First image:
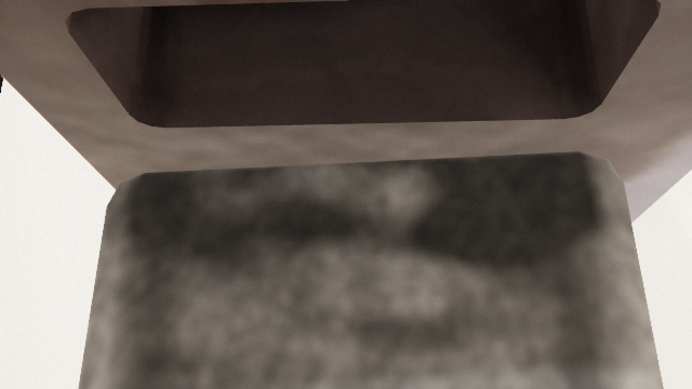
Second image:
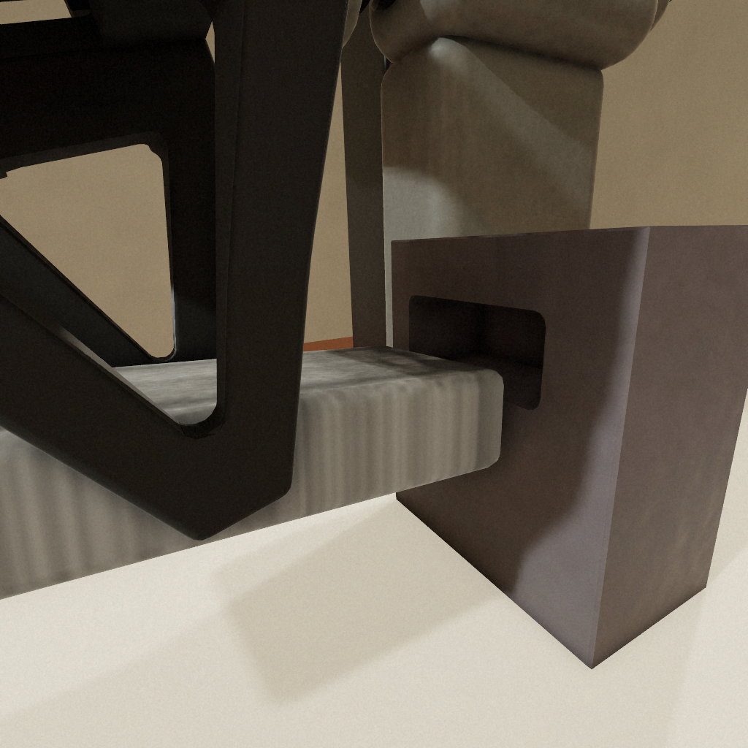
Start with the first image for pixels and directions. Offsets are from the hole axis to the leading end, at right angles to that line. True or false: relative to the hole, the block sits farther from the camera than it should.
True
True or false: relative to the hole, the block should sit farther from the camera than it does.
False
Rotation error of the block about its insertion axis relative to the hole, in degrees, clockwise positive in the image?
-3
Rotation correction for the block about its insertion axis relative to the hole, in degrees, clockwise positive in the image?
+3
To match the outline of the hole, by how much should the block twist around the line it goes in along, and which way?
Clockwise, 3°.
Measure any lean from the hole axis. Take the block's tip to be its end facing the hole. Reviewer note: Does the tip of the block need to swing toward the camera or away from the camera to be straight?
The tip needs to swing 3° toward the camera.
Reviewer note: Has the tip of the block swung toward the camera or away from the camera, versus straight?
The tip has swung 3° away from the camera.
